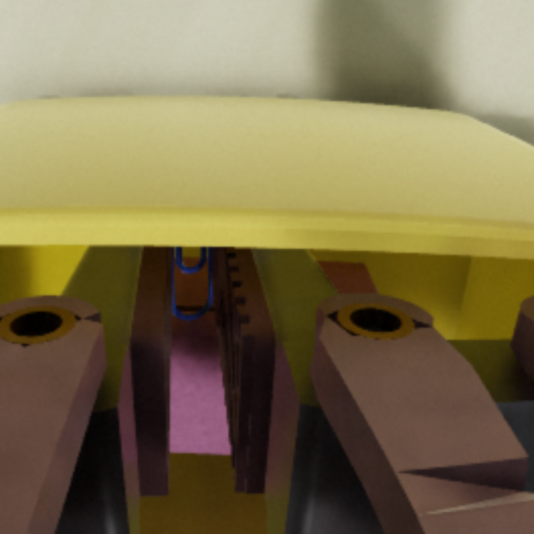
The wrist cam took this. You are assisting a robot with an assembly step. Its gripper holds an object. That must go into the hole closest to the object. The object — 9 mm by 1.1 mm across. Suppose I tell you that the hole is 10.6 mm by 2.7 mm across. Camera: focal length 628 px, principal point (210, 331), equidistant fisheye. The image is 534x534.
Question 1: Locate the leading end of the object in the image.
(191, 319)
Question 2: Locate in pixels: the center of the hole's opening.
(193, 308)
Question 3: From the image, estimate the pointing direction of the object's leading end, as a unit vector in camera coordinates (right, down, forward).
[-0.01, 0.88, 0.47]
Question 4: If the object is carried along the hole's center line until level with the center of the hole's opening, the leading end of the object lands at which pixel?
(191, 325)
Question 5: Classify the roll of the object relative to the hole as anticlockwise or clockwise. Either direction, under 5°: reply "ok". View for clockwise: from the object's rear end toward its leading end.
Anticlockwise
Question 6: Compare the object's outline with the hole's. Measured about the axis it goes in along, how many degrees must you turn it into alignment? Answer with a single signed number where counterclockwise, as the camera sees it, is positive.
-26 degrees
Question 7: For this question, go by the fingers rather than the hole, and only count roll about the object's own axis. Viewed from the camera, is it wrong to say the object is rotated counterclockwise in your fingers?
No
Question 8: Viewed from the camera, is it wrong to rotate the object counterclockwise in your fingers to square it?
Yes
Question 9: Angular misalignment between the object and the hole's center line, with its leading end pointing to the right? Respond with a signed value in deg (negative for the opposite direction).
0
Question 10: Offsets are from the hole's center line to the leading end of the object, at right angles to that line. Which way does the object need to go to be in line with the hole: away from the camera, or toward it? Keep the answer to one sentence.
It needs to go away from the camera.
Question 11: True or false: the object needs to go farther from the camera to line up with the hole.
True
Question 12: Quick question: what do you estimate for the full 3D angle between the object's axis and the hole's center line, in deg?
0
